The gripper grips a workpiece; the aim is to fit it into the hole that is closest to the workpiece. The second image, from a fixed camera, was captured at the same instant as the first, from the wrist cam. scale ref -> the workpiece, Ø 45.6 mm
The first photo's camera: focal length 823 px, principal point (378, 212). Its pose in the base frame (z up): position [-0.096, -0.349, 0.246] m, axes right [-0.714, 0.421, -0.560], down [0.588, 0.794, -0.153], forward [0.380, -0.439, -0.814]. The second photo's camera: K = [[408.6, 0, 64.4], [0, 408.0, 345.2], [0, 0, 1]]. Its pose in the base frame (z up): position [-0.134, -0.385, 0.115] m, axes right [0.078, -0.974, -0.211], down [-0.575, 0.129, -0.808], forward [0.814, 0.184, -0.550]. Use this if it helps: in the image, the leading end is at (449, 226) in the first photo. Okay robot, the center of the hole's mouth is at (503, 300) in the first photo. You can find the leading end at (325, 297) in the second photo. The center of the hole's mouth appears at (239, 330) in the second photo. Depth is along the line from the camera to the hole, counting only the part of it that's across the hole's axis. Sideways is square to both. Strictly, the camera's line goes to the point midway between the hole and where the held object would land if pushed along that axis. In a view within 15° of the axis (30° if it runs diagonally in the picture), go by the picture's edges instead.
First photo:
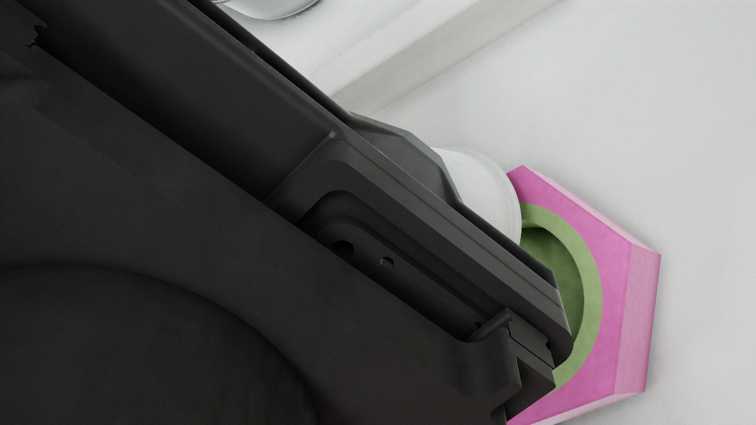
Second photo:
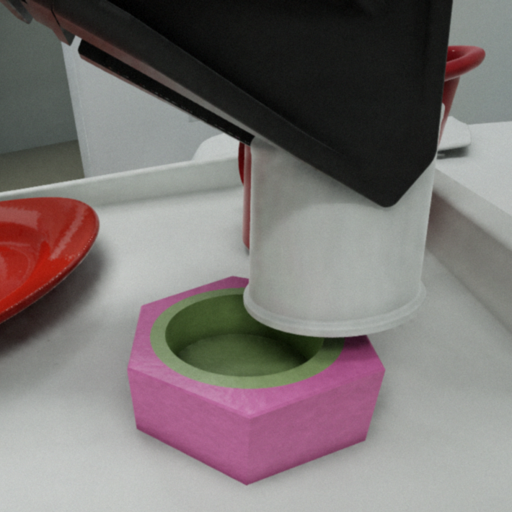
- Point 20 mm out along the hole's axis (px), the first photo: (470, 295)
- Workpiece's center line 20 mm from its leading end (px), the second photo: (330, 233)
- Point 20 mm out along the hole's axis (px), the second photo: (240, 274)
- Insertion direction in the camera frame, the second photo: [0.21, 0.81, 0.55]
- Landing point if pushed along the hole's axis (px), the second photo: (322, 319)
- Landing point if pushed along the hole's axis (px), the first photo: (462, 230)
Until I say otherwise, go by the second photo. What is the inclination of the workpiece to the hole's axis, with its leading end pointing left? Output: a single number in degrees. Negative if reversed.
-4
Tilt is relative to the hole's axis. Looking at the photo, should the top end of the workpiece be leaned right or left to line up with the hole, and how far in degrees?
Right, 4°
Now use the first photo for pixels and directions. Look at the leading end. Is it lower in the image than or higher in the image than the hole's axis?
Higher
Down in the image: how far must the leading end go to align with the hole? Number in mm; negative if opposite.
17
